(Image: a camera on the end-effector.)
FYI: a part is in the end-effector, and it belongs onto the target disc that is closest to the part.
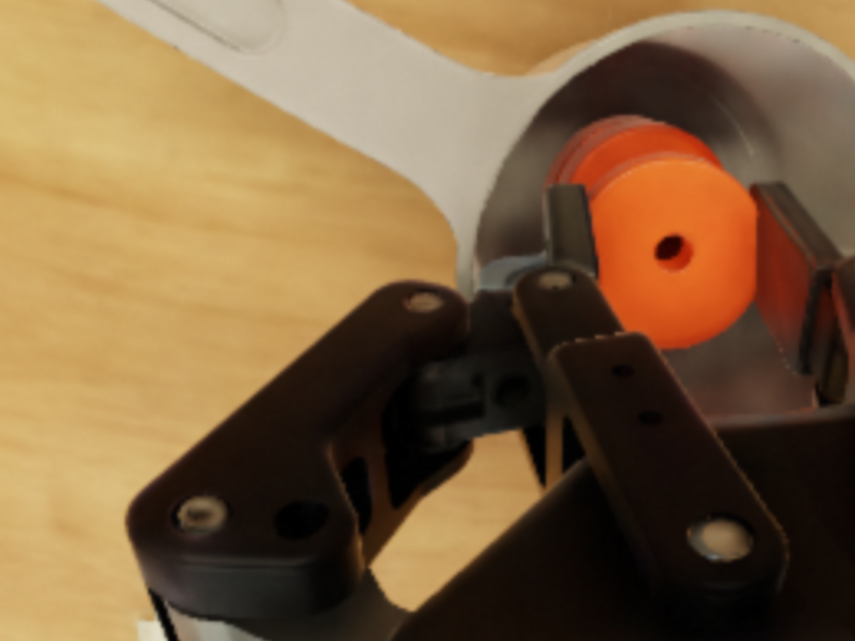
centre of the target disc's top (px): [650, 215]
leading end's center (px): [663, 245]
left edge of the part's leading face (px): [568, 248]
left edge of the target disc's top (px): [560, 219]
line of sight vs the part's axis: 16°
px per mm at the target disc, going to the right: 4.6
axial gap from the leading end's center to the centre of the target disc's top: 9.2 mm
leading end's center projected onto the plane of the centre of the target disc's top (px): [649, 234]
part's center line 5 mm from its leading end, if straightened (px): [671, 251]

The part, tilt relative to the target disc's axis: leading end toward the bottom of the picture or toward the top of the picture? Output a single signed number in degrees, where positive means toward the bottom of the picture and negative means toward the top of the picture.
3

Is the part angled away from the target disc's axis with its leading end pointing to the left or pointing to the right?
right

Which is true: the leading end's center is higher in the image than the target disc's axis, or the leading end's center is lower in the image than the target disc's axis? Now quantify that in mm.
lower, 4.1 mm

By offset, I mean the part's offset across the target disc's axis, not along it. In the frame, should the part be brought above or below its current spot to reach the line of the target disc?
Above
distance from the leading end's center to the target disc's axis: 4.1 mm
